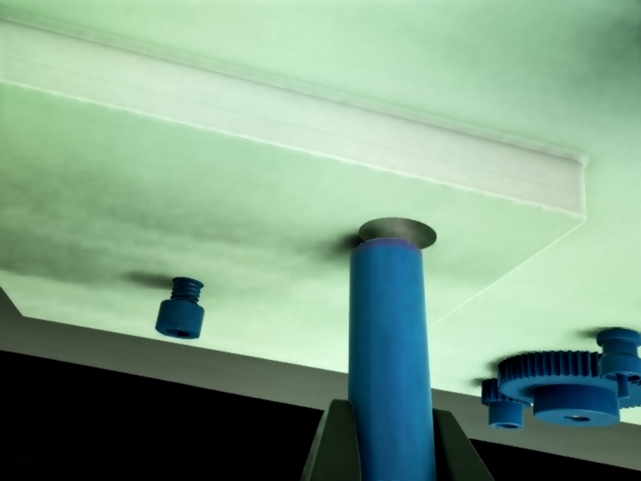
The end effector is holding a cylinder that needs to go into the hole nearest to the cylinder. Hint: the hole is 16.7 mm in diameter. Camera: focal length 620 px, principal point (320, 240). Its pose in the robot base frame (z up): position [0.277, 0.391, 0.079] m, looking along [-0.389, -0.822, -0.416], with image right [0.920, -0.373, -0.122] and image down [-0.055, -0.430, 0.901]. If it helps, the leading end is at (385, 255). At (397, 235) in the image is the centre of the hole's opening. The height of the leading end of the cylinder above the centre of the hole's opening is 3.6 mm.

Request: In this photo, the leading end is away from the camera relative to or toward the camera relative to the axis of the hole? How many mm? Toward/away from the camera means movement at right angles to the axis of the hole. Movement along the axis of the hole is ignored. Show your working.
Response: Leading end at (385, 255), hole at (397, 235)
Gap along the axis ≈ 3.6 mm
Pushed straight in, it lands at (387, 241)
Its miss has a component of 6.0 px away from the camera
Scale that way ≈ 1.94 px/mm
Offset = 6.0 / 1.94 = 3.1 mm
Answer: 3.1 mm away
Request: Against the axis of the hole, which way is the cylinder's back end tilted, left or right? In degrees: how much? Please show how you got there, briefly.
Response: Leading end at (385, 255)
30 mm back along its center line: (389, 387)
If it were straight, that would be at (374, 391)
The difference has a component of 14.4 px right
At about 5.08 px/mm, that's 14.4 / 5.08 = 2.8 mm
Its back end leans asin(2.8 / 30) = 5° that way, so its leading end points left
Answer: 5 degrees right
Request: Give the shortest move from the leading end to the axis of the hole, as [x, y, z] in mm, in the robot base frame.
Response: [2.9, 2.3, 0.0]
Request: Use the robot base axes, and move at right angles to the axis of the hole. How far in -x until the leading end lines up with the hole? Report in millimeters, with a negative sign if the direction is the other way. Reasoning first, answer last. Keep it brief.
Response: Move right ≈ 2.1 mm, along [0.95, -0.31, 0.00]
Move away from the camera ≈ -3.1 mm, along [-0.31, -0.95, 0.00]
x: 2.1 × 0.95 + -3.1 × -0.31 = 3.0 mm
Answer: -3.0
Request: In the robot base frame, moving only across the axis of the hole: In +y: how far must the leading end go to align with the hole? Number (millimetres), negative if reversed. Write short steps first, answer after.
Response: Move right ≈ 2.1 mm, along [0.95, -0.31, 0.00]
Move away from the camera ≈ -3.1 mm, along [-0.31, -0.95, 0.00]
y: 2.1 × -0.31 + -3.1 × -0.95 = 2.3 mm
Answer: 2.3
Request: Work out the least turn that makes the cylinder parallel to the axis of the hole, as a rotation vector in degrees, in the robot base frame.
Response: [5, -7, 0]
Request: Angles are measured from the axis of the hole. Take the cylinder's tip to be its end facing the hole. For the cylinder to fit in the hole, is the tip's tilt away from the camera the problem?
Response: Yes
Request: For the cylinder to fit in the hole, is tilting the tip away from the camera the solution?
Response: No
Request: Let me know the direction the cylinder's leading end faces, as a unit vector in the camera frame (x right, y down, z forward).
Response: [0.04, -0.85, 0.53]
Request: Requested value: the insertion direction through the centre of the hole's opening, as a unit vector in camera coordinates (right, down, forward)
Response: [0.12, -0.90, 0.42]
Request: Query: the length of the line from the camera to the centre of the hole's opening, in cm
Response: 13.6 cm
